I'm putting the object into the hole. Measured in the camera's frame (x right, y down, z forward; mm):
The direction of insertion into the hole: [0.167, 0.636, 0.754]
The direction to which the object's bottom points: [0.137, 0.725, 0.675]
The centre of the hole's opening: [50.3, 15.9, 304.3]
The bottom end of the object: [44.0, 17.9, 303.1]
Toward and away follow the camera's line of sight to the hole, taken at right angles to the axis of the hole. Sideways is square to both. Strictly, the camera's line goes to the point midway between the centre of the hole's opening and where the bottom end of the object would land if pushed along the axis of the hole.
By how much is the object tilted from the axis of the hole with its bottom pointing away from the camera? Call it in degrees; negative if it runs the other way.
-7
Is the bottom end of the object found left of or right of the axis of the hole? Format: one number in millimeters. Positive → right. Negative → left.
-6.3
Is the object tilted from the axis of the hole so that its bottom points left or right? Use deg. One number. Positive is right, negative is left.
-1
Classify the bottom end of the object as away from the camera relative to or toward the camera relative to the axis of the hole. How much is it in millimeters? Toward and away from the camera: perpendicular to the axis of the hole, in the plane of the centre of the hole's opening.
2.4 mm toward
